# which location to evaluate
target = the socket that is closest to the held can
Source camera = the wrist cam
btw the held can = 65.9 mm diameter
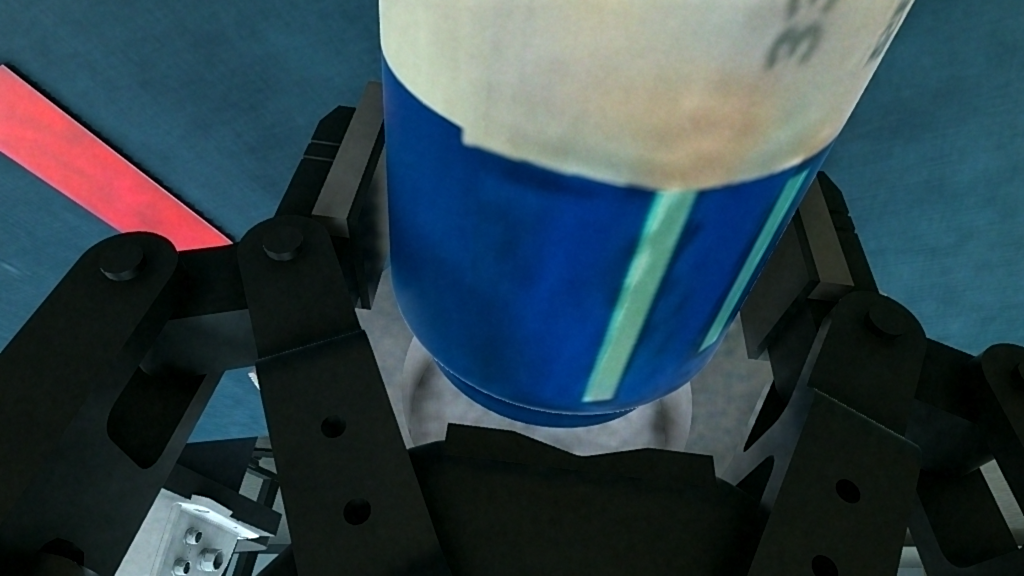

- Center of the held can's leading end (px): (548, 318)
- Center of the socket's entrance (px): (547, 379)
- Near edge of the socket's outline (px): (515, 527)
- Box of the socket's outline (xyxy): [401, 263, 691, 532]
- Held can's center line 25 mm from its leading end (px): (569, 230)
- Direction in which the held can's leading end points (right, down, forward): [-0.11, 0.70, 0.71]
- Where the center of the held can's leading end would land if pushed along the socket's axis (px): (541, 356)
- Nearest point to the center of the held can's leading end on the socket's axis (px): (556, 344)
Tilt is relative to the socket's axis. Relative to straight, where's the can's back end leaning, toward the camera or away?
It's leaning away from the camera.
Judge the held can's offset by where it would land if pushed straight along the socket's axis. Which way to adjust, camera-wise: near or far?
Near.
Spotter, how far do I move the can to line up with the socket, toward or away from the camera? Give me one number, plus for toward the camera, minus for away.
+6 mm
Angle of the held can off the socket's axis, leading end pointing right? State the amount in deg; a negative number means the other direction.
-1
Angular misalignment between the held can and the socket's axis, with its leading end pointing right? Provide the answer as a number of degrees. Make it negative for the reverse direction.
-1
